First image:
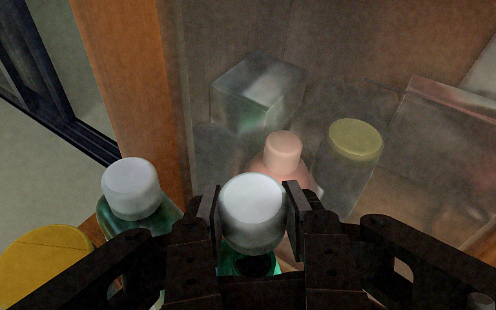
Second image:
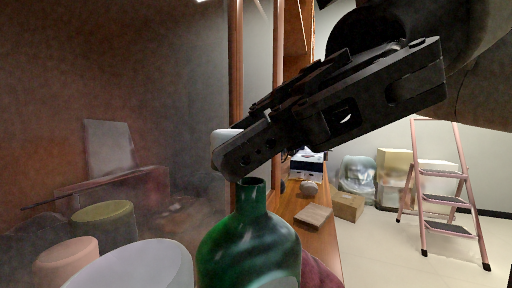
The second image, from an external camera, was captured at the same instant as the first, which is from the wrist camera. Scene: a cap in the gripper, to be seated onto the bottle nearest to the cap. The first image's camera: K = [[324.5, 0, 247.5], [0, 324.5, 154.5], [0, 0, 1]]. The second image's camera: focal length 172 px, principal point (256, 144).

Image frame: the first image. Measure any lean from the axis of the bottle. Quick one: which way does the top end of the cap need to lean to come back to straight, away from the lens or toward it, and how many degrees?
Away from the lens, 2.3°
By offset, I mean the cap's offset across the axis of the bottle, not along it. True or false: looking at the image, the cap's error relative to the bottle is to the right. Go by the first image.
False
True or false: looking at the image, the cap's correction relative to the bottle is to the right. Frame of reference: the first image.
True
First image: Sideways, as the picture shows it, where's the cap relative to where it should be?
Too far left
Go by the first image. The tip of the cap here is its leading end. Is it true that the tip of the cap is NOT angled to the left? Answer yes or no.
yes
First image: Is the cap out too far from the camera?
Yes
